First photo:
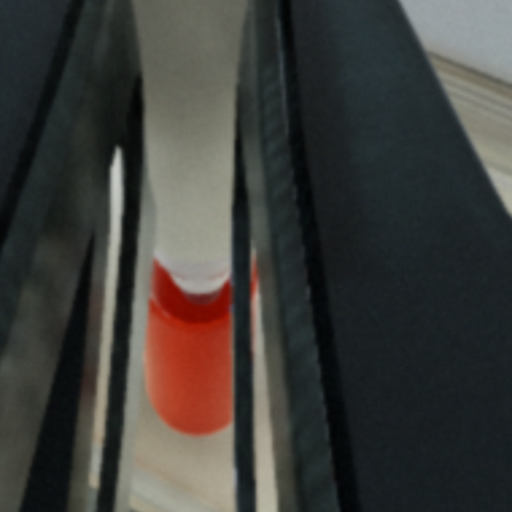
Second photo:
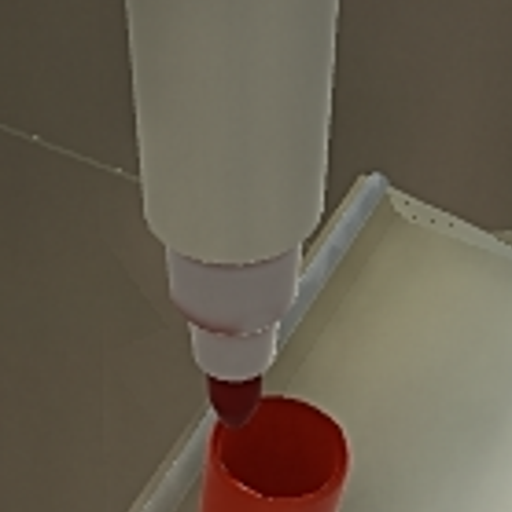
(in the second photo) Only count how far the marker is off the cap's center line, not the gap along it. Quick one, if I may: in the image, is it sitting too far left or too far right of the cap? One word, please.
left
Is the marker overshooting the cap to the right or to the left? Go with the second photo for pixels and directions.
left
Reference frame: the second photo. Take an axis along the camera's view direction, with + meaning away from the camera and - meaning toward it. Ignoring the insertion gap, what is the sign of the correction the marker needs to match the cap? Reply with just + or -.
+
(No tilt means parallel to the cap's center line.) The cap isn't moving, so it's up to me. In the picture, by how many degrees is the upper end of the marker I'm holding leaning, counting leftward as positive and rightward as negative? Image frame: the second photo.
4°
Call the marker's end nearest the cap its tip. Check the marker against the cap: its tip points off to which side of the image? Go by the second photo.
Right
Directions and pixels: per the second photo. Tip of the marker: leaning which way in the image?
Right
